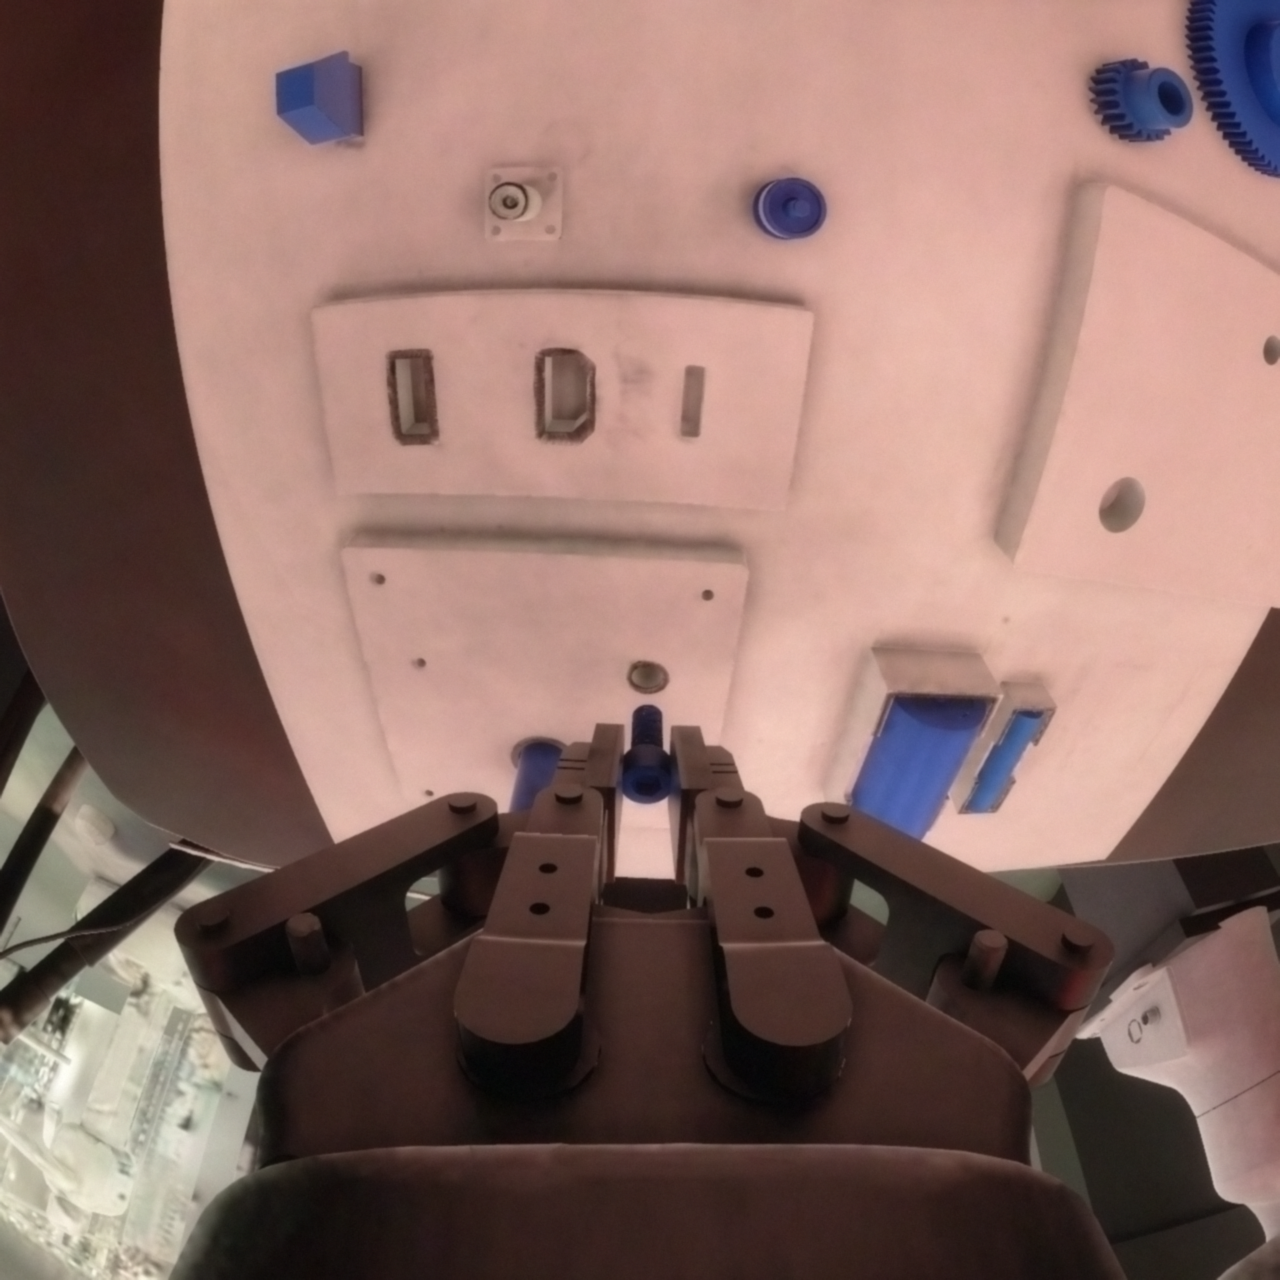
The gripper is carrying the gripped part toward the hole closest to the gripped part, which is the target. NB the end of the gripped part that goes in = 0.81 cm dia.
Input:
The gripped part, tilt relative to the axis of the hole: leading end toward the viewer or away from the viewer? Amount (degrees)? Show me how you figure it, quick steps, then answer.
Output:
Leading end at (647, 715)
20 mm back along its center line: (646, 763)
If it were straight, that would be at (645, 770)
The difference has a component of 6.3 px toward the viewer
At about 2.73 px/mm, that's 6.3 / 2.73 = 2.3 mm
Its rear end leans asin(2.3 / 20) = 7° that way, so its leading end points away from the viewer
=> Away, 7°
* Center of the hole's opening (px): (647, 677)
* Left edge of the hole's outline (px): (631, 677)
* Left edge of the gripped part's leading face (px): (632, 715)
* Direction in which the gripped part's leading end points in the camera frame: [0.02, -0.49, 0.87]
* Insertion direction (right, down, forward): [0.03, -0.59, 0.81]
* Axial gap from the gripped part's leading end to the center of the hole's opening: 15.9 mm
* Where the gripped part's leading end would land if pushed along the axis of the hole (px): (648, 678)
